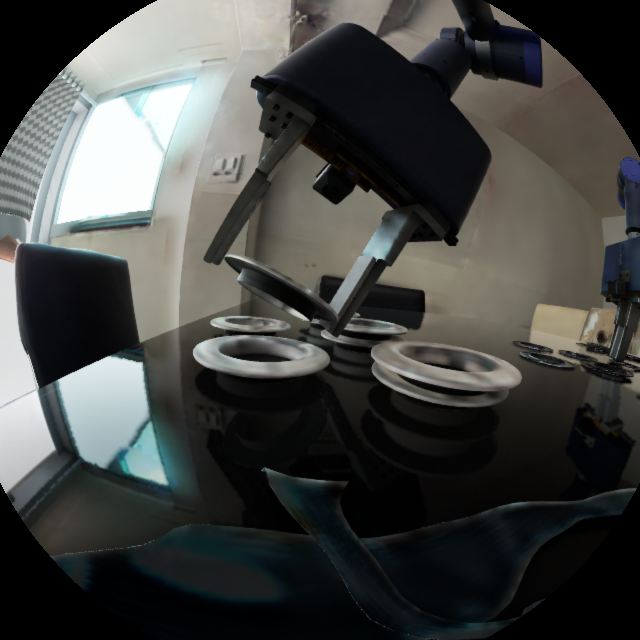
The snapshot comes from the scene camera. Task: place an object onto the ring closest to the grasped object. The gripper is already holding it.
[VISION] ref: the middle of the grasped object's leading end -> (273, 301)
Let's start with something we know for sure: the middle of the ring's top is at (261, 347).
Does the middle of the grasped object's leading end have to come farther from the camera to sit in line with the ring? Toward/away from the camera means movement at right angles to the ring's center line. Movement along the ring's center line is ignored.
No
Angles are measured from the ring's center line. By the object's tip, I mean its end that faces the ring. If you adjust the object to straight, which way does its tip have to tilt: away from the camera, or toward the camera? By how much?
Away from the camera, 8.7 degrees
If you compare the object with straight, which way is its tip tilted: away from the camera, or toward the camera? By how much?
Toward the camera, 8.7 degrees
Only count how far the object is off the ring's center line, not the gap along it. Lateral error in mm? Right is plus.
4.3 mm
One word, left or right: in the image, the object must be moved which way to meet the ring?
left
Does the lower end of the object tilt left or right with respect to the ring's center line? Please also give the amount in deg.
24.9° left
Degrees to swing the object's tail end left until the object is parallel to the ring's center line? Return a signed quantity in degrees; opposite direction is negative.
24.9
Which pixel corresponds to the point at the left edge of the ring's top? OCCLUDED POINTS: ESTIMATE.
(197, 342)
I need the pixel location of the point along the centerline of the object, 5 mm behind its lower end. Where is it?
(278, 293)
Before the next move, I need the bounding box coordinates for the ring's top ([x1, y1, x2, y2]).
[195, 333, 327, 369]
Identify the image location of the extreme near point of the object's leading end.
(277, 299)
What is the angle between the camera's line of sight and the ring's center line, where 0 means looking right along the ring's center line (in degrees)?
75.7
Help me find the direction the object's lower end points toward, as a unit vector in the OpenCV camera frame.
[-0.47, 0.88, -0.11]
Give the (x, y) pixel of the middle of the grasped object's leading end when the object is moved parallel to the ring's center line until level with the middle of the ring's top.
(270, 343)
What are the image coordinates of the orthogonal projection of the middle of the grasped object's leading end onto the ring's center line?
(264, 302)
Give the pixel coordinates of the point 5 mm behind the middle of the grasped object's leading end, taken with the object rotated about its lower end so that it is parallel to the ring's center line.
(274, 292)
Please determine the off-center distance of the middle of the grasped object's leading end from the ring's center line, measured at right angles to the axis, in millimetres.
10.2
